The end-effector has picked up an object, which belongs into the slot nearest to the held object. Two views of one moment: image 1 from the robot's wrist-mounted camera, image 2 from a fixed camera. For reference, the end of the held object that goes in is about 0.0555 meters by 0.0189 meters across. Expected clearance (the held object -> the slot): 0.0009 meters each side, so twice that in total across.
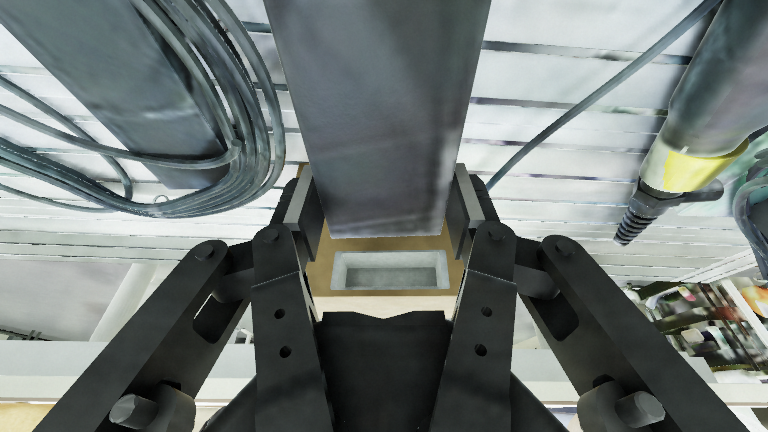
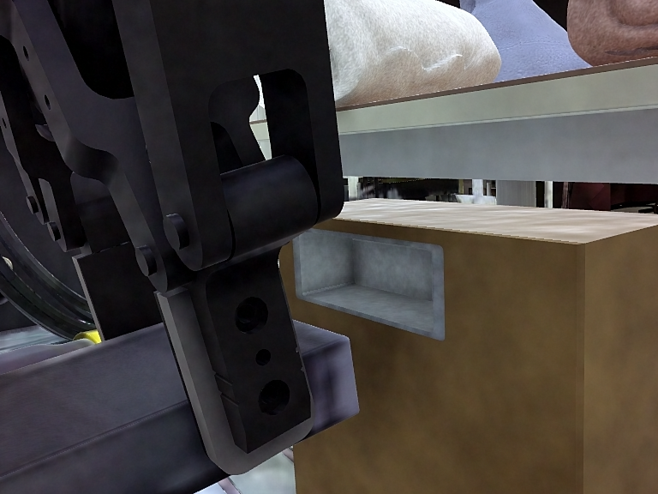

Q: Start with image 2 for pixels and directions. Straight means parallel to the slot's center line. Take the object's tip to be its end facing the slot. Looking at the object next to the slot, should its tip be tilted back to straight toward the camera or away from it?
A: Its tip should be tilted back away from the camera.
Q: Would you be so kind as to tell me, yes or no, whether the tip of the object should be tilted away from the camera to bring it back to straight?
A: Yes
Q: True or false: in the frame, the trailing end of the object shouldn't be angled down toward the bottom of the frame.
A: True
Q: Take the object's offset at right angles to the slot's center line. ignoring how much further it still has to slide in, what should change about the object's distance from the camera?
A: make it closer
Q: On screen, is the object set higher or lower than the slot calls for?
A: lower
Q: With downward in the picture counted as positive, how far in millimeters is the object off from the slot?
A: +14.3 mm
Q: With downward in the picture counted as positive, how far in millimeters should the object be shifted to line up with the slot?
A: -14.3 mm
